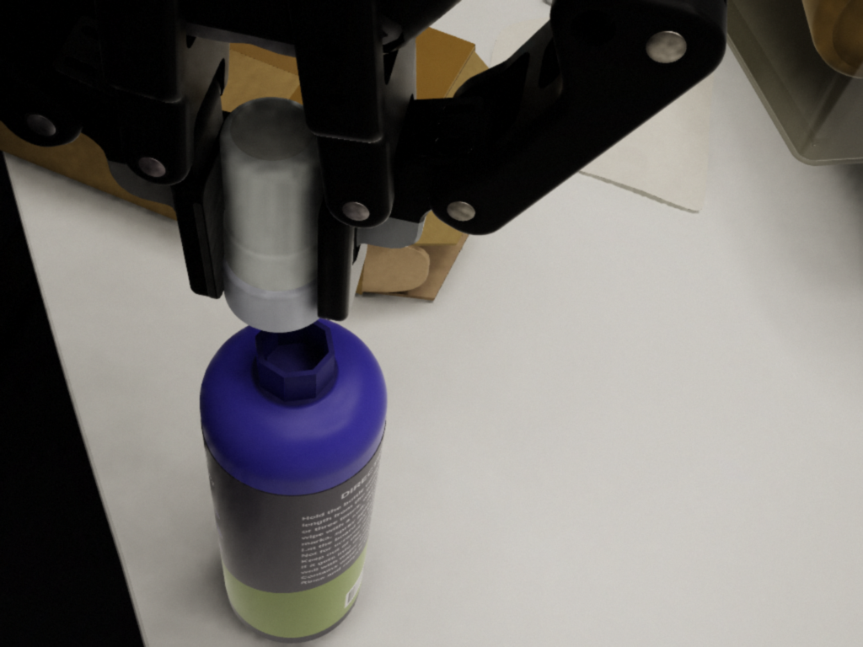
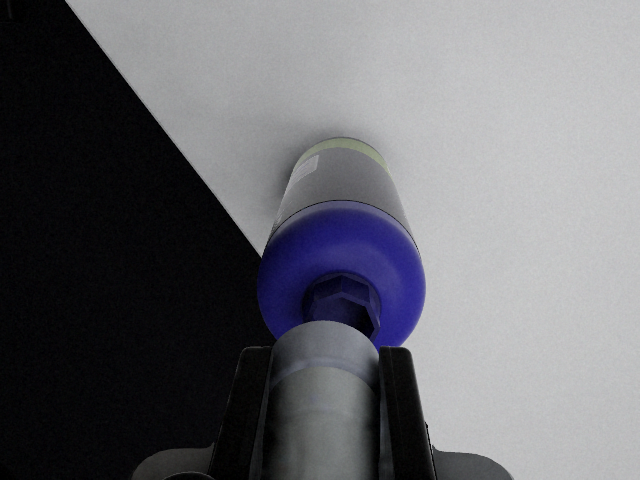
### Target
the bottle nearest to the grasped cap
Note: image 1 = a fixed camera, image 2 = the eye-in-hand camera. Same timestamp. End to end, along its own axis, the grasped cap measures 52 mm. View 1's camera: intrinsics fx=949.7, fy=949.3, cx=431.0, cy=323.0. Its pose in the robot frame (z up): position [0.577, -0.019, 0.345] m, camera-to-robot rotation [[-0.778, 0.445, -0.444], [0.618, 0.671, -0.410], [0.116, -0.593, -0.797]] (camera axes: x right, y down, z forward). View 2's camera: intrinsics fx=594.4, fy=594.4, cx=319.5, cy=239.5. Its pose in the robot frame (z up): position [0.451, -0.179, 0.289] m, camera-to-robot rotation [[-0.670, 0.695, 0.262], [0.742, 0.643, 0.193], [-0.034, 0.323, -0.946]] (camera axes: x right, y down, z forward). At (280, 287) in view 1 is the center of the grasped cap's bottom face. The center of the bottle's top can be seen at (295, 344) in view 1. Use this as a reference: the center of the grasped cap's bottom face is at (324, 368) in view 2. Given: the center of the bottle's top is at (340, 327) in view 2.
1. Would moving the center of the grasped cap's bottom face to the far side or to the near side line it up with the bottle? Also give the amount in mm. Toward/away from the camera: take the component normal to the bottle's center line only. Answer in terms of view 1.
1.5 mm to the near side

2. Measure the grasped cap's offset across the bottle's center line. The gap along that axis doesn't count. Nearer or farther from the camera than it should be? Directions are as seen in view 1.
farther

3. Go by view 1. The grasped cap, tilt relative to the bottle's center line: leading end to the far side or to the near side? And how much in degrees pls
4.5 degrees to the far side

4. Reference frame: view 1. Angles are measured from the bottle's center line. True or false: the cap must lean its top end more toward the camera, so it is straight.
False

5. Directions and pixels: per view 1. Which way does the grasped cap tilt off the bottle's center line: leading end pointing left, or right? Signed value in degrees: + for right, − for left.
0.9
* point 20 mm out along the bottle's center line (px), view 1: (295, 293)
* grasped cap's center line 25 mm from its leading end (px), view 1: (276, 219)
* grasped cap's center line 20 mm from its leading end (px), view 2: (321, 431)
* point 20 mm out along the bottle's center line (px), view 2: (340, 369)
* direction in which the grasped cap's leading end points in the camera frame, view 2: [0.03, -0.40, 0.92]
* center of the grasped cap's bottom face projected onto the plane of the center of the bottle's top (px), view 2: (326, 325)
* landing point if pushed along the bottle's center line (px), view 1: (280, 339)

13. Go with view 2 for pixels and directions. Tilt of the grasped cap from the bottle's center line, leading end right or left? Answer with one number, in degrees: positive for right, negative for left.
-0.3

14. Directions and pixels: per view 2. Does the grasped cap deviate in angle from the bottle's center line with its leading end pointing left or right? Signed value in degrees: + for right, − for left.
-0.3
